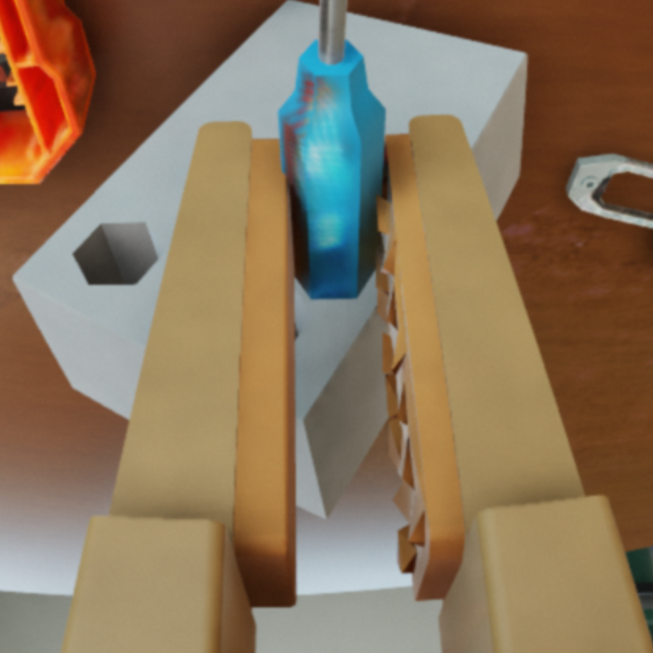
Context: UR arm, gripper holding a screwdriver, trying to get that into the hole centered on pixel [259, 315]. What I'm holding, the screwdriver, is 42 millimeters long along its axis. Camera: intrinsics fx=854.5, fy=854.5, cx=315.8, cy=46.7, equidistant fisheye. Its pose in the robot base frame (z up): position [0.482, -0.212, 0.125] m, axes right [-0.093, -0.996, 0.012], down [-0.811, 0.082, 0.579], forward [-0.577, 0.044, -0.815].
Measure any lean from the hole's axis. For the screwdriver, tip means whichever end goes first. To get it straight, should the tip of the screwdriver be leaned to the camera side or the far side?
Lean it 4° to the camera side.

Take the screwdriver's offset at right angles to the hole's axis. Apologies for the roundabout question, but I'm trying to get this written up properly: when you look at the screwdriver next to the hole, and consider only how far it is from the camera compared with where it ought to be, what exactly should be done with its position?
Move it farther from the camera

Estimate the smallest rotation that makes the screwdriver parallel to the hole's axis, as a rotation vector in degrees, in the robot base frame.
[0, 4, 5]

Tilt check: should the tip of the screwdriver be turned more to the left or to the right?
right

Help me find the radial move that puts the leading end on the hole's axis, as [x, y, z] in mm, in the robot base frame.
[-0.1, 9.6, -9.6]

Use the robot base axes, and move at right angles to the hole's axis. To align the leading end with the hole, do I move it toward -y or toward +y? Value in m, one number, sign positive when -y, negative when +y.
-0.0096
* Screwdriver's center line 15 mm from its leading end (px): (332, 156)
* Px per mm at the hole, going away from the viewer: 6.9
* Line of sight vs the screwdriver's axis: 36°
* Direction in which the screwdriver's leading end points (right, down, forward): [0.02, 0.78, 0.63]
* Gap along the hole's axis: 0.0184 m
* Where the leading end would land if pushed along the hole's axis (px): (348, 382)
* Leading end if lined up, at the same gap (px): (232, 203)
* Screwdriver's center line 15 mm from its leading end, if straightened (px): (316, 149)
